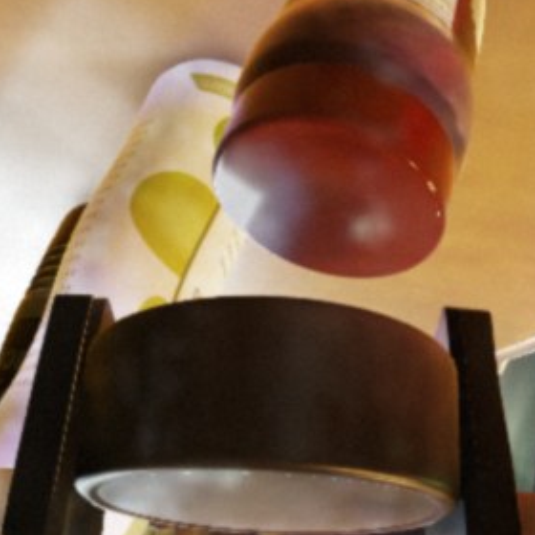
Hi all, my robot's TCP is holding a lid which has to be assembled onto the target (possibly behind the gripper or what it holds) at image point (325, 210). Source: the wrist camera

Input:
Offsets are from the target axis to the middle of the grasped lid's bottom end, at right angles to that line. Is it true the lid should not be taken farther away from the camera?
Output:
No
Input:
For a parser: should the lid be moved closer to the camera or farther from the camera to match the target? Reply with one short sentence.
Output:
It should be moved farther from the camera.
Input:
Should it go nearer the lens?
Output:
No
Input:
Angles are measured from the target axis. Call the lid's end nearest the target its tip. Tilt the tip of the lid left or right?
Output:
Right
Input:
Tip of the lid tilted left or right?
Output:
Left
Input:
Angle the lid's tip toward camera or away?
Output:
away
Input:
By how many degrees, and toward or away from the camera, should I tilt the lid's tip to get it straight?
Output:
5 degrees, away from the camera.
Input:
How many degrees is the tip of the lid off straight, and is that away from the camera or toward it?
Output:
5°, toward the camera
